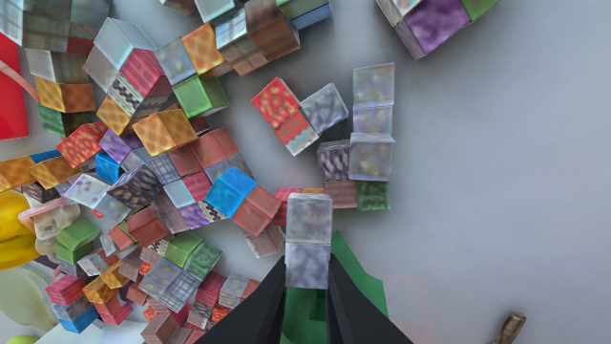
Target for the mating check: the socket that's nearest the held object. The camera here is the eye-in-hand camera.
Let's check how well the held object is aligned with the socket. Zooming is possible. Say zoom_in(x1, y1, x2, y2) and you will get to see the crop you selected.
zoom_in(190, 114, 420, 344)
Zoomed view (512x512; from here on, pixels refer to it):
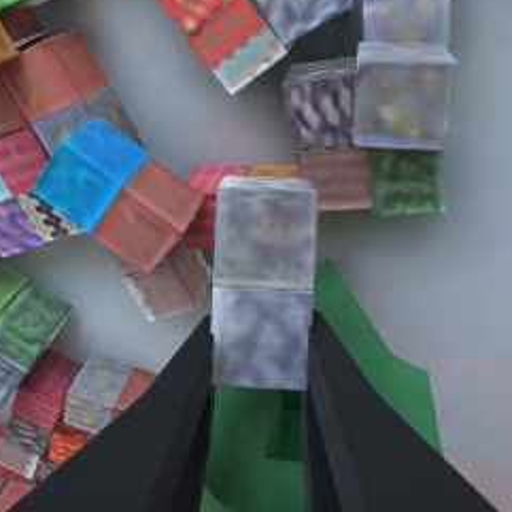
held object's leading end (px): (259, 364)
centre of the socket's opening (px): (317, 417)
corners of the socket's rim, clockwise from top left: (278, 375), (363, 380), (366, 469), (264, 458)
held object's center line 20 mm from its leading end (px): (263, 273)
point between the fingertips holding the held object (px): (261, 333)
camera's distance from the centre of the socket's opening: 13.2 cm
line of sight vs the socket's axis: 38°
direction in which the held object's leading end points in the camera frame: [-0.04, 1.00, 0.02]
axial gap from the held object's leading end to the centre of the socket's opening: 19.3 mm
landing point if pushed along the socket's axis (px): (268, 426)
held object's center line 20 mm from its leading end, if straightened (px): (248, 290)
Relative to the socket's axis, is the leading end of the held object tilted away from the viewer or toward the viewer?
toward
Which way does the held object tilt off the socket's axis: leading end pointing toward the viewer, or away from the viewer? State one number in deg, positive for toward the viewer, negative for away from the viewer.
20
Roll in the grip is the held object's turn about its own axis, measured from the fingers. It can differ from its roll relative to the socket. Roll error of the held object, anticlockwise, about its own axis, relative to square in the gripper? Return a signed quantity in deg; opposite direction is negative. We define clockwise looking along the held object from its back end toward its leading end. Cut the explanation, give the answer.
1
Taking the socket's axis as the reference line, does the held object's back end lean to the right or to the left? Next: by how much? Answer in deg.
9° right
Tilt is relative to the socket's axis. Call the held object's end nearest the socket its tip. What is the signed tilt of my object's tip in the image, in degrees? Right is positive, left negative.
-9°
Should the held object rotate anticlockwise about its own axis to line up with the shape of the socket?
no
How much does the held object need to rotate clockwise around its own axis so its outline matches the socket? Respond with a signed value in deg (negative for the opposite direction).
10
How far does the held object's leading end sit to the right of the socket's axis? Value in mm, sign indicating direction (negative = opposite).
-11.8
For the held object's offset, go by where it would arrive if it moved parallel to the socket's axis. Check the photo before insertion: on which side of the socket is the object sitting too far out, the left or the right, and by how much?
The left, 11.8 mm
